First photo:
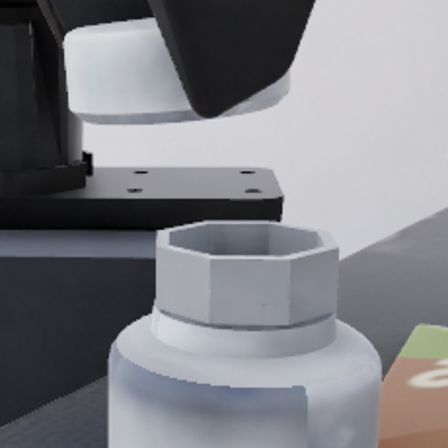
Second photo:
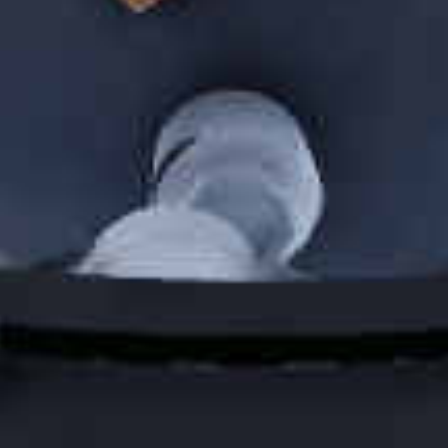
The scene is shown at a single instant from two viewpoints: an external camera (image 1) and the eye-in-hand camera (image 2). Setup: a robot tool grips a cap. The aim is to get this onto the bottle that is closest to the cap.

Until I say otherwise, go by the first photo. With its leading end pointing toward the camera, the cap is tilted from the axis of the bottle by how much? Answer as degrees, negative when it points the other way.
-1
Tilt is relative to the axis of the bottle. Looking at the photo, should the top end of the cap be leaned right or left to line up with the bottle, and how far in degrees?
Right, 4°
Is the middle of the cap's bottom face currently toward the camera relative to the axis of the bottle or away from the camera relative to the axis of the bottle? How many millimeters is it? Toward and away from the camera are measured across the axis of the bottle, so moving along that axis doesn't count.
away, 9 mm
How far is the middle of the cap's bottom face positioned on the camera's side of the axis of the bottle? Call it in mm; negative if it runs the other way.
-9
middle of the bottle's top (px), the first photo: (244, 238)
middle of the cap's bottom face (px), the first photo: (179, 110)
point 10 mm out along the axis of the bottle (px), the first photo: (246, 154)
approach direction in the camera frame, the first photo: [0.03, 0.97, 0.22]
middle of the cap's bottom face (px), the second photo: (172, 273)
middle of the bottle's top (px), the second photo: (241, 230)
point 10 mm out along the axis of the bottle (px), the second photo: (245, 252)
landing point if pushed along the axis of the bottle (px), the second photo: (172, 240)
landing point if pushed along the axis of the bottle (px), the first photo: (178, 222)
